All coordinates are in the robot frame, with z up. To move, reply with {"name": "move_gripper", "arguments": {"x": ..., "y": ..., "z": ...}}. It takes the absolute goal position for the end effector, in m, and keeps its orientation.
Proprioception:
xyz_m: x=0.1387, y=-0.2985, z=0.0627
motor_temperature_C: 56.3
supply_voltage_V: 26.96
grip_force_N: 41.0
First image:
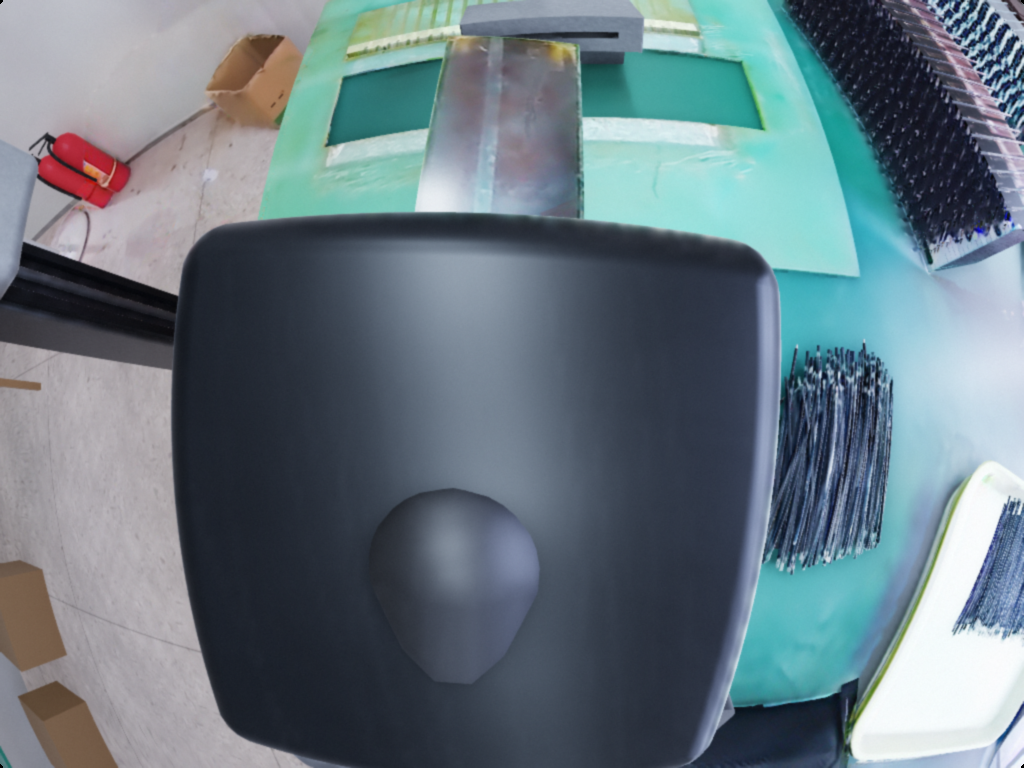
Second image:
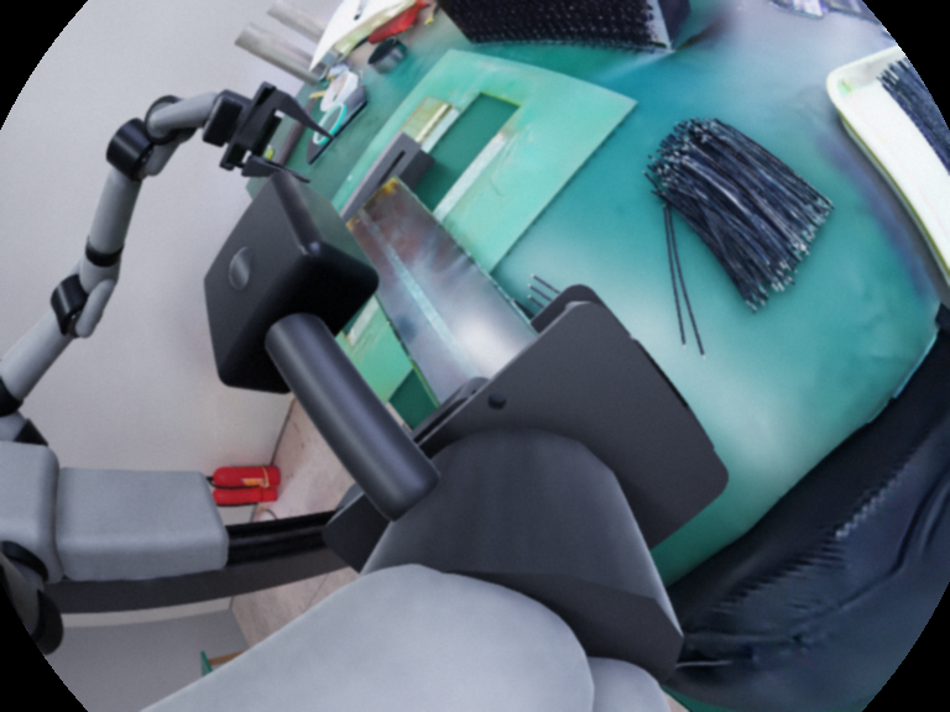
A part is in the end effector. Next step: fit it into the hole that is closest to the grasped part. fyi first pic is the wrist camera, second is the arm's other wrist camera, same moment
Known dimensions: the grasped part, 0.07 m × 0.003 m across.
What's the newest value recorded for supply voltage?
26.96 V
